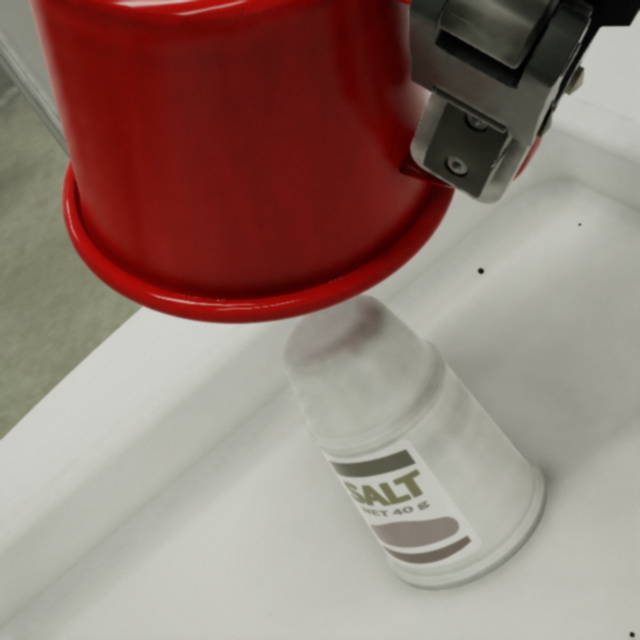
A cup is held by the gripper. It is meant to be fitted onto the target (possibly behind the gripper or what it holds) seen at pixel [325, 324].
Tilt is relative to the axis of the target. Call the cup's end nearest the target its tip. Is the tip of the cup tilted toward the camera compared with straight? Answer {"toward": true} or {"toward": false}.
{"toward": false}
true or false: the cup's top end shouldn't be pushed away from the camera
false
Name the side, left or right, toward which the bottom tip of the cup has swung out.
left
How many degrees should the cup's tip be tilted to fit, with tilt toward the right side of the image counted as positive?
17.5°
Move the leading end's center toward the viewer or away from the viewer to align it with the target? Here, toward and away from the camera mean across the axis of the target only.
toward
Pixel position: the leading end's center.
(261, 181)
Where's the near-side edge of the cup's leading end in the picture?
(326, 314)
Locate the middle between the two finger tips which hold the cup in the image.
(474, 138)
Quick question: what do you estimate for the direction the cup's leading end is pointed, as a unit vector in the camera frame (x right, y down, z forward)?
[0.11, 0.67, 0.74]
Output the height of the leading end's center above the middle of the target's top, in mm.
35.2 mm
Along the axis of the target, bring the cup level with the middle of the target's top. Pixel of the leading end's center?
(336, 291)
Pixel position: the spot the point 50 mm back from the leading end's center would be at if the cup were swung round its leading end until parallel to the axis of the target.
(142, 9)
